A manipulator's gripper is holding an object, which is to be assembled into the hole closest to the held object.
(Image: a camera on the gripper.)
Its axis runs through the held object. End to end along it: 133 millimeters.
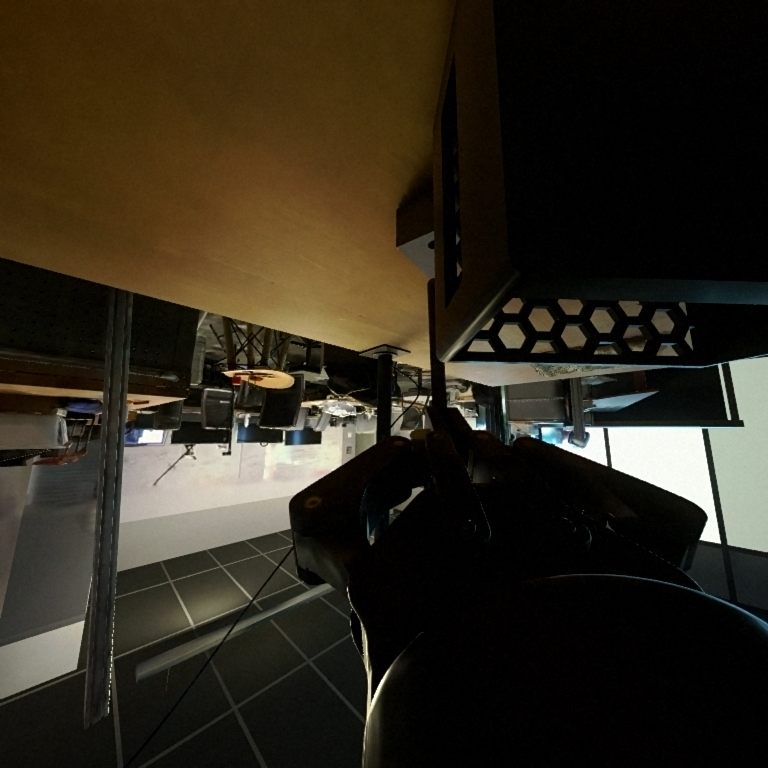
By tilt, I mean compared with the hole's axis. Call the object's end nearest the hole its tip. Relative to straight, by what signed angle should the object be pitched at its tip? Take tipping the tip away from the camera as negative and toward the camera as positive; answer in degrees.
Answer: +8°
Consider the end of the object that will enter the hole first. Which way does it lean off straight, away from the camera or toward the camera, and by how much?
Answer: Away from the camera, 8°
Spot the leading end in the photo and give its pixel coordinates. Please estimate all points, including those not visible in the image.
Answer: (433, 281)
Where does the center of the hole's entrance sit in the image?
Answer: (435, 244)
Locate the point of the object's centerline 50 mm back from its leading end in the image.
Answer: (436, 343)
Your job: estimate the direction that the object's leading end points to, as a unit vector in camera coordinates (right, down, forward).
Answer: [0.01, -0.95, 0.31]
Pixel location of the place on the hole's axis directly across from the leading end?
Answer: (435, 280)
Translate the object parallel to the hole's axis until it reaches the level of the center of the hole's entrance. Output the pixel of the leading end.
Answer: (432, 245)
